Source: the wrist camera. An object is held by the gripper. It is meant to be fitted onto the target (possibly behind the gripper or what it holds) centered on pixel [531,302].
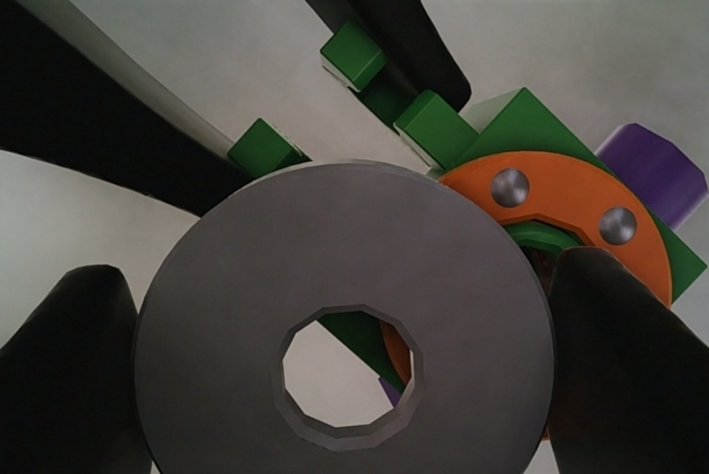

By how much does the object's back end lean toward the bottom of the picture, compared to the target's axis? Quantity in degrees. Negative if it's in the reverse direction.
+3

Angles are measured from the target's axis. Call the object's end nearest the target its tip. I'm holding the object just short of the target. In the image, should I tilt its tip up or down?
Down

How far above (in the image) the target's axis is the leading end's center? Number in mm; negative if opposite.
-4.5

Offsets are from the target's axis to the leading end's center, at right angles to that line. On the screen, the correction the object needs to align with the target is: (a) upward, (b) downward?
(a) upward

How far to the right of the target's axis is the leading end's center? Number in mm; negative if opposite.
-24.5

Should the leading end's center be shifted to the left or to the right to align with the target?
Right
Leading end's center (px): [346, 348]
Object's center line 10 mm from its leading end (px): [348, 377]
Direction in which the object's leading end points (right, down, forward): [-0.07, -0.16, 0.98]
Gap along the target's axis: 4.4 mm
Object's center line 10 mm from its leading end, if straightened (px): [348, 372]
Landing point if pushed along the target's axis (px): [345, 338]
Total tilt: 3°
